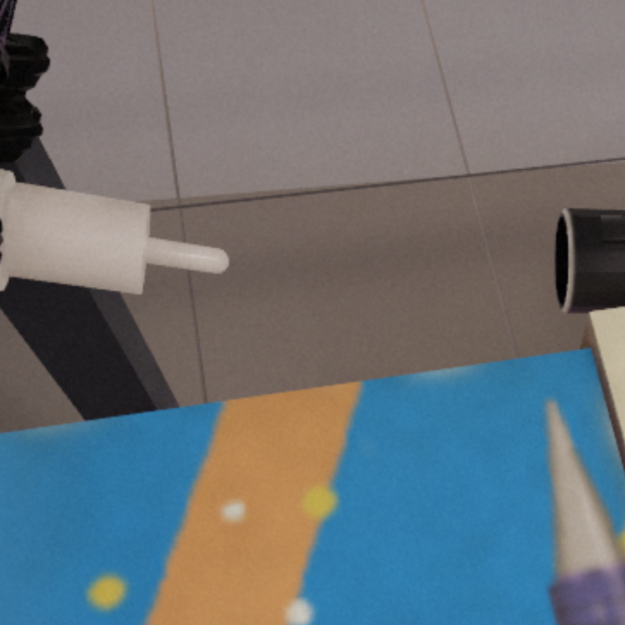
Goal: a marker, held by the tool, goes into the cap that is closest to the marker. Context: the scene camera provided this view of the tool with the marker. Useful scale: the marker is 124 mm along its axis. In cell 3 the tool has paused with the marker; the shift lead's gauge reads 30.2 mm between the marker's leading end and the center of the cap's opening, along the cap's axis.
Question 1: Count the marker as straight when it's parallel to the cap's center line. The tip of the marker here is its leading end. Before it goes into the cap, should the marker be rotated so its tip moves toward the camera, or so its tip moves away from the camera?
It should be rotated so its tip moves toward the camera.
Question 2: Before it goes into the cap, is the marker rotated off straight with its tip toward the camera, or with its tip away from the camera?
It's rotated with its tip away from the camera.
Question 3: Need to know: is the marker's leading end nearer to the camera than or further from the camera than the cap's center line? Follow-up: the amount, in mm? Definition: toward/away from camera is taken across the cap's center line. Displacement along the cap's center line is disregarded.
8.5 mm nearer
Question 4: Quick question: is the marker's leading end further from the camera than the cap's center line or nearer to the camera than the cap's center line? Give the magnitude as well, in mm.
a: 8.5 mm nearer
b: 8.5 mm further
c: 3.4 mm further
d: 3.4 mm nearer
a
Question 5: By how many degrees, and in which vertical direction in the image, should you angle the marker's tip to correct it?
9° up
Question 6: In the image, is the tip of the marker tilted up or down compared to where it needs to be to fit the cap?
down
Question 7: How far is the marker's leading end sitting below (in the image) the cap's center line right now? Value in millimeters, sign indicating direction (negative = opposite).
0.4
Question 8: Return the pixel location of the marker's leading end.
[228, 262]
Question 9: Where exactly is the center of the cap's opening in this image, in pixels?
[561, 261]
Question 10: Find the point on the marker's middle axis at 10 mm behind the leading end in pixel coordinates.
[99, 242]
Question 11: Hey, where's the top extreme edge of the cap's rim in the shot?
[561, 215]
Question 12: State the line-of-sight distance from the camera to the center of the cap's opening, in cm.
9.9 cm
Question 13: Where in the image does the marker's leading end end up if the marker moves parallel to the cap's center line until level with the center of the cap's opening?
[575, 265]
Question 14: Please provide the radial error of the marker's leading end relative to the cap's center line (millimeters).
8.5
